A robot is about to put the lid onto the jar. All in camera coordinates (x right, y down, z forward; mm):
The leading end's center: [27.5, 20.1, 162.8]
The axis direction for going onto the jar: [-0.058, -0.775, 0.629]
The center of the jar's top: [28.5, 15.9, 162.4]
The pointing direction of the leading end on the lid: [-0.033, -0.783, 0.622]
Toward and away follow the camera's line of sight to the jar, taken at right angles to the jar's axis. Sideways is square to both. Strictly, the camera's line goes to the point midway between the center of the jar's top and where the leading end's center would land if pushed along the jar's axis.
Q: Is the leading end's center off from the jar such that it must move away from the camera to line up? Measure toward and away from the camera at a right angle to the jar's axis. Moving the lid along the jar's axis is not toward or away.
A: No

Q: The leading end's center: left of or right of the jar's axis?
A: Left

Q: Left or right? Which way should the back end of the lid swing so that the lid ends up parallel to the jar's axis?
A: Right
